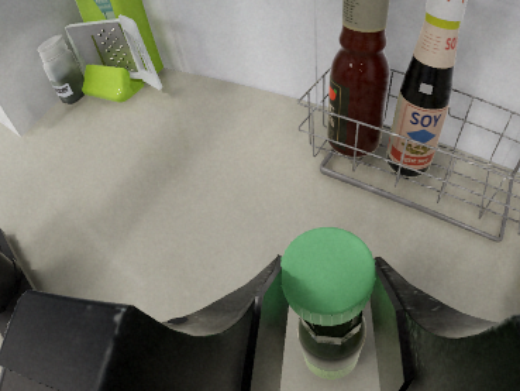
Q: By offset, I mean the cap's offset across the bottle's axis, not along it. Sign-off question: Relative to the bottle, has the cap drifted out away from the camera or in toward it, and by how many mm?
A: Out away from the camera, 2.0 mm
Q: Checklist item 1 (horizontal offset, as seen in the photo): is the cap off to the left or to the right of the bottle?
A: Left
